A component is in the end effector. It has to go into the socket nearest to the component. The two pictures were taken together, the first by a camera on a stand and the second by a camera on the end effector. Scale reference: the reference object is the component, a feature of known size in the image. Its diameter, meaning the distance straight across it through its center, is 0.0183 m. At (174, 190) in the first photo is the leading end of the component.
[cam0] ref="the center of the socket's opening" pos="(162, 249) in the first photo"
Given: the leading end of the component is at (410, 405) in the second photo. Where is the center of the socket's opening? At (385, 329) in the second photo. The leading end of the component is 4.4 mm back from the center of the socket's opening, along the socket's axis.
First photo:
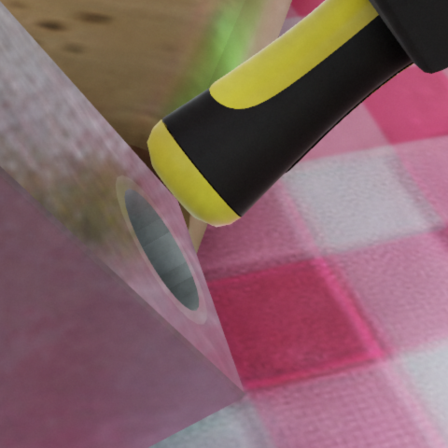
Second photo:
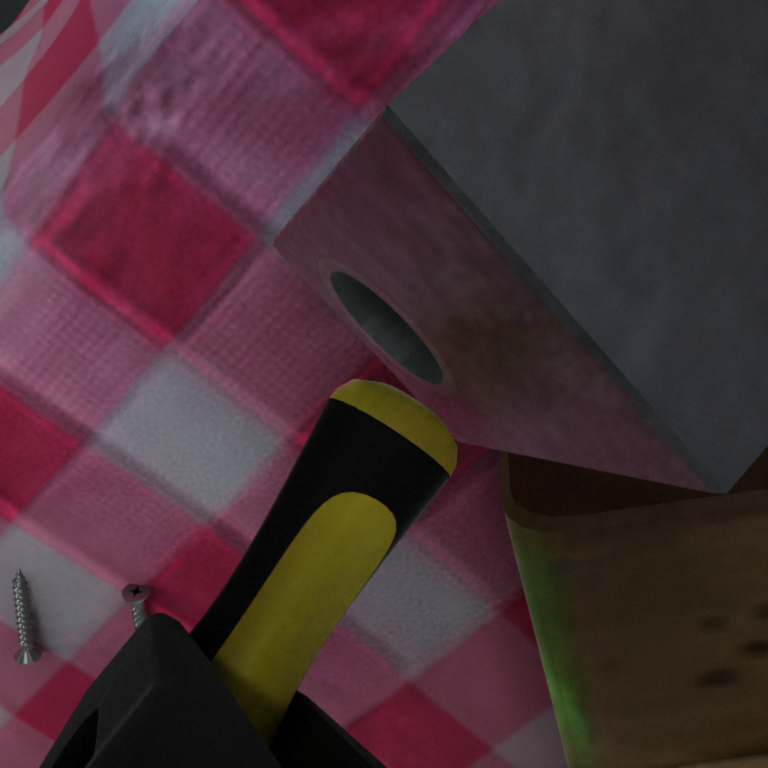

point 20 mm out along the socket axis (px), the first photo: (284, 180)
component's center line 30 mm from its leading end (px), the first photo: (335, 58)
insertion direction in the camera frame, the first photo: [-0.86, 0.47, 0.20]
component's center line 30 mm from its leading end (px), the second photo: (278, 608)
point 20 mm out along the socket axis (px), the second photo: (273, 441)
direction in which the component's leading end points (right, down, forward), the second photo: [0.54, -0.82, 0.18]
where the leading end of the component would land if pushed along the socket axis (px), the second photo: (433, 381)
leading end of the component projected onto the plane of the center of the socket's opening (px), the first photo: (149, 205)

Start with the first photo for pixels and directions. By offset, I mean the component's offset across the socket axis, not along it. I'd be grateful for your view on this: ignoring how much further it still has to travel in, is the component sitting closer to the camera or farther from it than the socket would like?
farther

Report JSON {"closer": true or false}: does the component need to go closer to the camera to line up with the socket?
{"closer": true}

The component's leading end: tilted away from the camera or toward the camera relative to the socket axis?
toward

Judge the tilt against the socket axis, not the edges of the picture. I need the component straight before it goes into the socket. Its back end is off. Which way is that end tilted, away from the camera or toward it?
Away from the camera.

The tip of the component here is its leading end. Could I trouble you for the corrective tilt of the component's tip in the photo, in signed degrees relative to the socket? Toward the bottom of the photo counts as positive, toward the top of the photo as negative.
-9°
